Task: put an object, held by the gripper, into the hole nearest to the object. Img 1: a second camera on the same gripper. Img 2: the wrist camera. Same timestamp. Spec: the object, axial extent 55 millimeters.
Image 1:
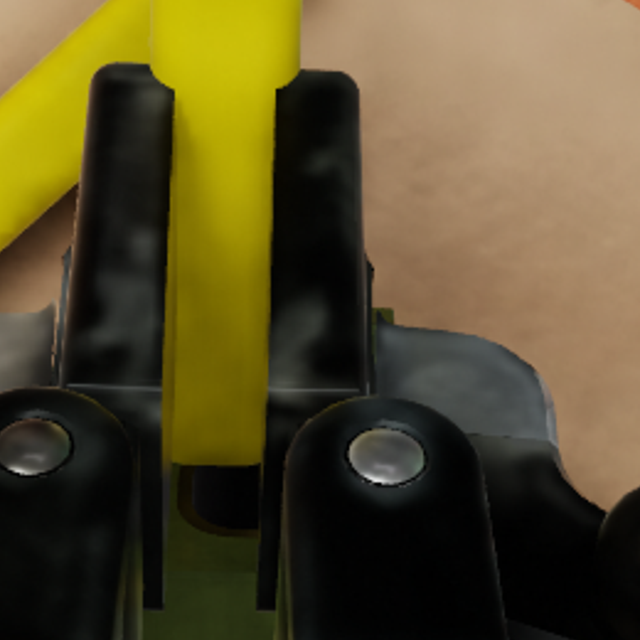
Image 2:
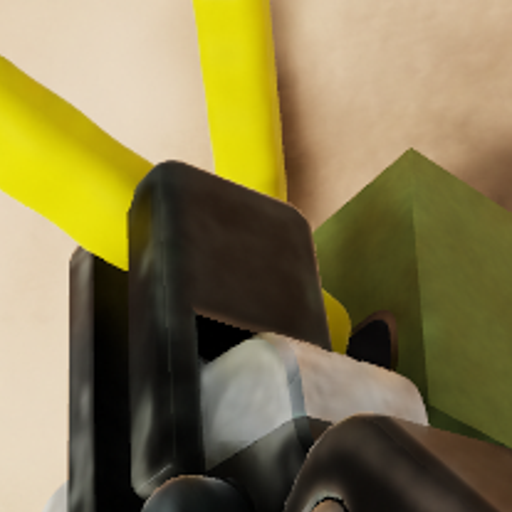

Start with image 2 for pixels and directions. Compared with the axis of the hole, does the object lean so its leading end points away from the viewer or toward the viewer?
Toward
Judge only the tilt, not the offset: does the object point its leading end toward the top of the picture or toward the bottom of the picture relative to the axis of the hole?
Down
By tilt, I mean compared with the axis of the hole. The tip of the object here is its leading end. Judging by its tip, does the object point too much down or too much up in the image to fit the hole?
down
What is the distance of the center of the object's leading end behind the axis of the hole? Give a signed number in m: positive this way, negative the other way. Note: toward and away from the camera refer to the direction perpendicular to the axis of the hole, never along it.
0.006
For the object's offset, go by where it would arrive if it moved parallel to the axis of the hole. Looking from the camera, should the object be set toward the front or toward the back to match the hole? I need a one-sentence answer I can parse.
It should be set toward the front.
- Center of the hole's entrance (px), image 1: [268, 489]
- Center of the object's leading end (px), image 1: [215, 455]
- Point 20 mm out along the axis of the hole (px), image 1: [276, 269]
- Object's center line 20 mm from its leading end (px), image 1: [221, 220]
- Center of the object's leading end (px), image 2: [330, 357]
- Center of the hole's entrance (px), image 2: [356, 369]
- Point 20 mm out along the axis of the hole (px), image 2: [217, 296]
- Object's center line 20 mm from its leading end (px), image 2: [201, 265]
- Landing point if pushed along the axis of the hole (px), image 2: [333, 358]
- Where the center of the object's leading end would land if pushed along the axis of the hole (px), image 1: [215, 459]
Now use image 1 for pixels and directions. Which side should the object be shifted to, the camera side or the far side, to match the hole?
The camera side, 4 mm.
